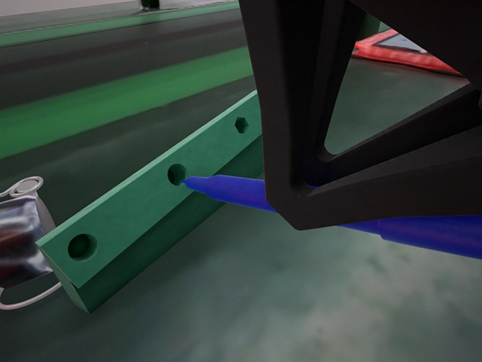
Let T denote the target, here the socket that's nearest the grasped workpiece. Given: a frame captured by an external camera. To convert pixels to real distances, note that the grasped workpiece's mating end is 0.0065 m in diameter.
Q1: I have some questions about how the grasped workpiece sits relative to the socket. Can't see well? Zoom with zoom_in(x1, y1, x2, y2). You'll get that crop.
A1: zoom_in(130, 120, 230, 220)
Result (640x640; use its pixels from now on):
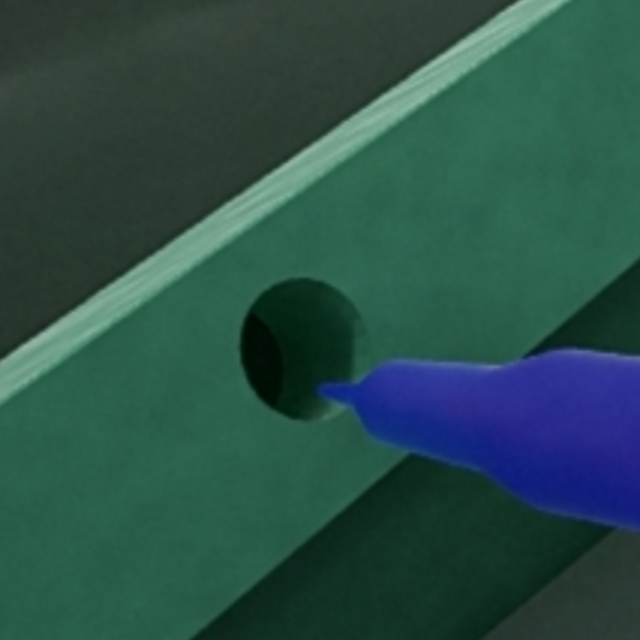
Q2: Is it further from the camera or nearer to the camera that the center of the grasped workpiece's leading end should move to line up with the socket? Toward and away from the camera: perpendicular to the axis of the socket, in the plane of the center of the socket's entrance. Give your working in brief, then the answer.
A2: Leading end at [322, 390], socket at [306, 349]
Gap along the axis ≈ 3.6 mm
Pushed straight in, it lands at [300, 394]
Its miss has a component of 15.8 px nearer to the camera
Scale that way ≈ 12.1 px/mm
Offset = 15.8 / 12.1 = 1.3 mm
=> further
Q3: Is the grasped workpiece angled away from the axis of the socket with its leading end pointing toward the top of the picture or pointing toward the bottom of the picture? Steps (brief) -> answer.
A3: Leading end at [322, 390]
20 mm back along its center line: [493, 419]
If it were straight, that would be at [464, 363]
The difference has a component of 60.4 px toward the bottom of the picture
At about 15.29 px/mm, that's 60.4 / 15.29 = 4.0 mm
Its rear end leans asin(4.0 / 20) = 12° that way, so its leading end points toward the top of the picture
=> up
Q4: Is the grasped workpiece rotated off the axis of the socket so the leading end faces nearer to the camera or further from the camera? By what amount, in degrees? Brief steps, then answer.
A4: Leading end at [322, 390]
20 mm back along its center line: [493, 419]
If it were straight, that would be at [464, 363]
The difference has a component of 20.1 px further from the camera
At about 12.99 px/mm, that's 20.1 / 12.99 = 1.5 mm
Its rear end leans asin(1.5 / 20) = 4° that way, so its leading end points nearer to the camera
=> nearer, 4 degrees
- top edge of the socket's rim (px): [291, 278]
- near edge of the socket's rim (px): [240, 362]
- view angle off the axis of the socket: 27 degrees
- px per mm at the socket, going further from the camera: 12.0
